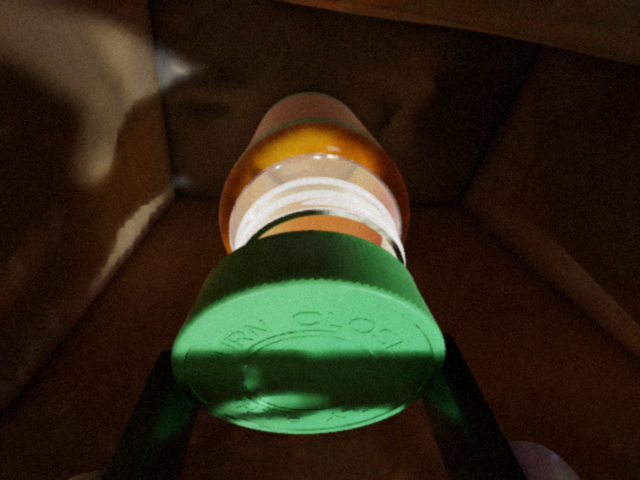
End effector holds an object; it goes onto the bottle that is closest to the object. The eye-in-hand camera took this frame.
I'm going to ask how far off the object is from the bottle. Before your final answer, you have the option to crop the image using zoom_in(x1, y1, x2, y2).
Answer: zoom_in(100, 120, 460, 480)
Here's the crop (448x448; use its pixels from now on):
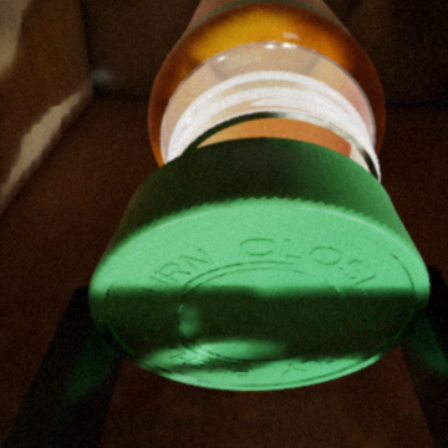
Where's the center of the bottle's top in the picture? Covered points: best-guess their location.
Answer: (274, 208)
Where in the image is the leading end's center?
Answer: (261, 249)
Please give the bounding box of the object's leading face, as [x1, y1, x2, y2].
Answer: [122, 137, 395, 319]
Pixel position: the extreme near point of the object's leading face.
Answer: (253, 137)
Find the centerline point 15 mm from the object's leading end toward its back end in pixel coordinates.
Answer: (262, 304)
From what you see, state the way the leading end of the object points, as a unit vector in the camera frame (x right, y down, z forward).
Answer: [-0.04, -0.57, 0.82]
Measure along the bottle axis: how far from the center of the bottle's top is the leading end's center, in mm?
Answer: 11.9 mm
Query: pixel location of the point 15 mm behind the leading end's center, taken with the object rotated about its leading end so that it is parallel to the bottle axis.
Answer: (263, 304)
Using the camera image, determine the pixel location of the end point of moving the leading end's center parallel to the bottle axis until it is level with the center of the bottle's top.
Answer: (261, 215)
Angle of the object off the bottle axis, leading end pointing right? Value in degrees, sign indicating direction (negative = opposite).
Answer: 1
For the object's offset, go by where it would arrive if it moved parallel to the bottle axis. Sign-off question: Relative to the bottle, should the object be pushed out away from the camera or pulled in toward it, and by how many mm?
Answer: In toward the camera, 2.6 mm
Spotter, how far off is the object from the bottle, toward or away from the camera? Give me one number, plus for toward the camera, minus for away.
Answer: -2.6 mm
